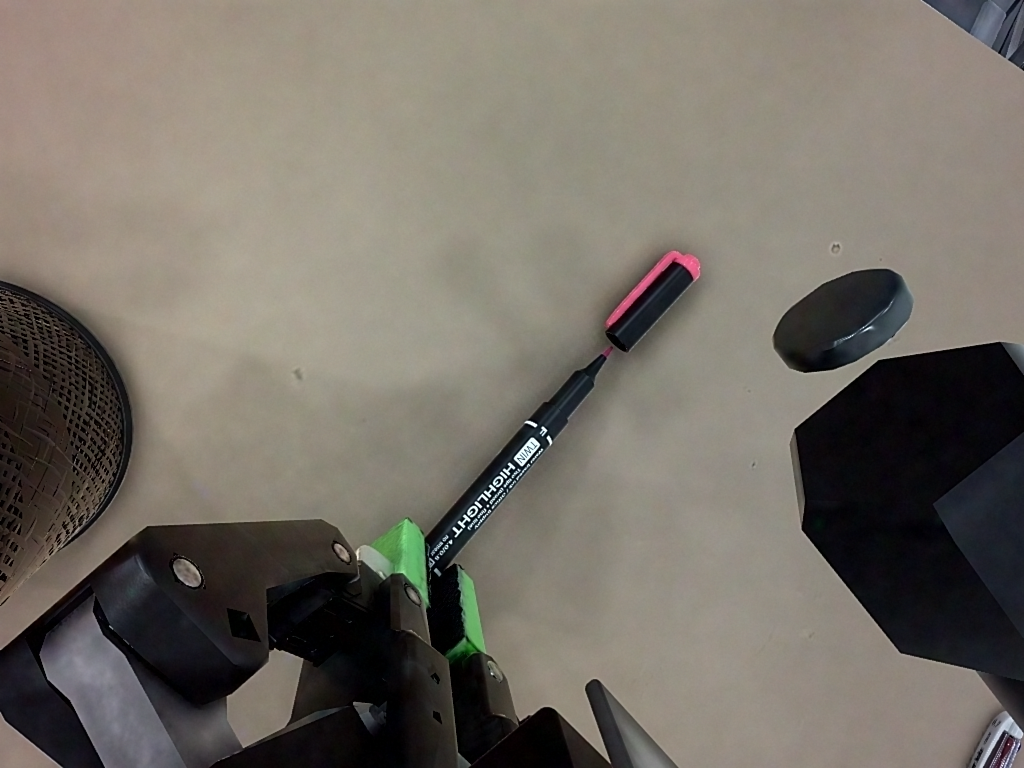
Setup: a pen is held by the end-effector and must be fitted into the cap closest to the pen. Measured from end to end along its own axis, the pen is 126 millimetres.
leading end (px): (612, 346)
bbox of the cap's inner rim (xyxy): [606, 332, 626, 351]
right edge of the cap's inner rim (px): (626, 350)
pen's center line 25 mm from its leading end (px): (566, 399)
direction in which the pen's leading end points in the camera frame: [0.63, -0.69, 0.35]
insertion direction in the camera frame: [0.69, -0.72, 0.10]
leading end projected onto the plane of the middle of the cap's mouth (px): (617, 341)
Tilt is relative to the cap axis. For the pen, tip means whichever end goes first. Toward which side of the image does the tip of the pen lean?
Left
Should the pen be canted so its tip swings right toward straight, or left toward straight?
Right
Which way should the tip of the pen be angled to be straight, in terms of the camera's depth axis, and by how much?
Toward the camera, 14°
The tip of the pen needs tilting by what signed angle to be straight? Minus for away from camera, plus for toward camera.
+14°
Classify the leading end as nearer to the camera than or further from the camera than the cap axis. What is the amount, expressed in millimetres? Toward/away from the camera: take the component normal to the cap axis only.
1.9 mm nearer
